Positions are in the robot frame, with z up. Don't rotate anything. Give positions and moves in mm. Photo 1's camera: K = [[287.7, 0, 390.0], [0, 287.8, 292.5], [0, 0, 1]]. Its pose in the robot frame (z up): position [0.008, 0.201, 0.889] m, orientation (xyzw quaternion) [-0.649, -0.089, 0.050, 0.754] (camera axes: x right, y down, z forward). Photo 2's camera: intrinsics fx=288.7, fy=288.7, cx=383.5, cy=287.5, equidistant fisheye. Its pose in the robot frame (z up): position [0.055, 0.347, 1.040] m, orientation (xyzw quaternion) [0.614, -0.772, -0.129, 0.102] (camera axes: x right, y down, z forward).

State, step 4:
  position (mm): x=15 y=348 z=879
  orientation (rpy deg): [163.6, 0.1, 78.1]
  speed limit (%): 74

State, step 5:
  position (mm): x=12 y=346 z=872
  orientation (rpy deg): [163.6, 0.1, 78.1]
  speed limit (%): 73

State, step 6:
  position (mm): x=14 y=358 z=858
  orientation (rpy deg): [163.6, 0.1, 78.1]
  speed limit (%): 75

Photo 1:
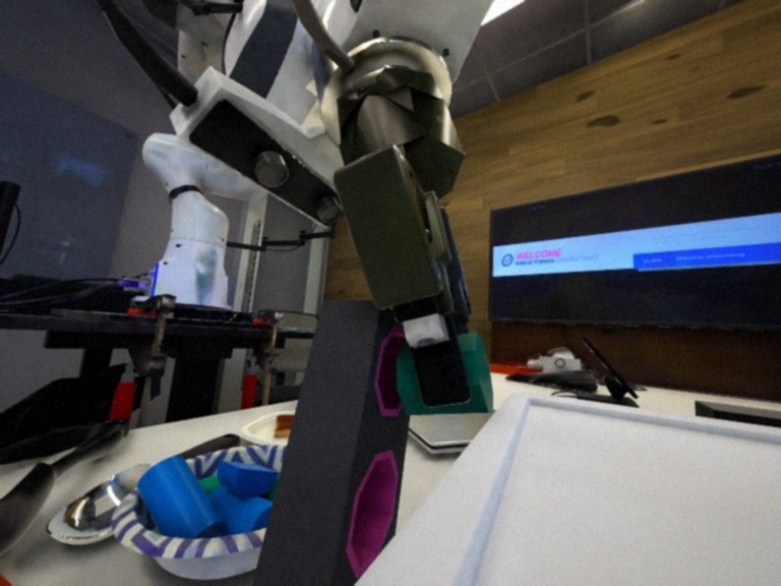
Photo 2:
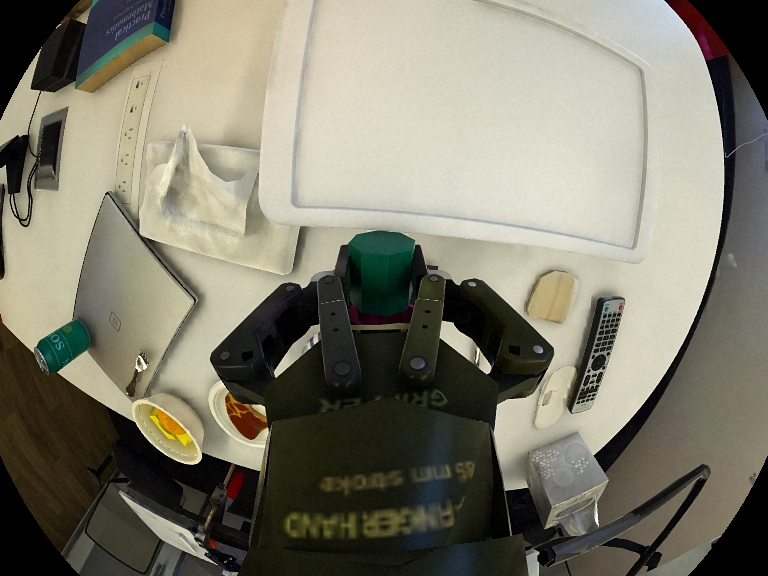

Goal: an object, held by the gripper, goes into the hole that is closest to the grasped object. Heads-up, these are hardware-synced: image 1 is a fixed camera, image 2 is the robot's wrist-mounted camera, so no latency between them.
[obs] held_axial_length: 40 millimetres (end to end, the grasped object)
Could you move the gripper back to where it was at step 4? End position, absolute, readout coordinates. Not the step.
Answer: x=15 y=348 z=879

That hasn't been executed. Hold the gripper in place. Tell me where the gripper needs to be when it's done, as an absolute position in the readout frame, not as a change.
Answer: x=14 y=358 z=858

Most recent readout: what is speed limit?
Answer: 75%
